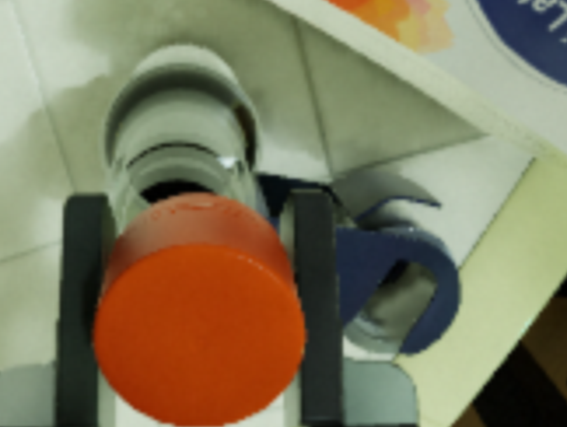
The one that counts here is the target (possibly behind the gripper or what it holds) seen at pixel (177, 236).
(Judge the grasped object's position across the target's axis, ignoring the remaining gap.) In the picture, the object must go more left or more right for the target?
More left

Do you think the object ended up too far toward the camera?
No

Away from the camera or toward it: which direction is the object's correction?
Toward the camera.

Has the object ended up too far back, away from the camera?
Yes
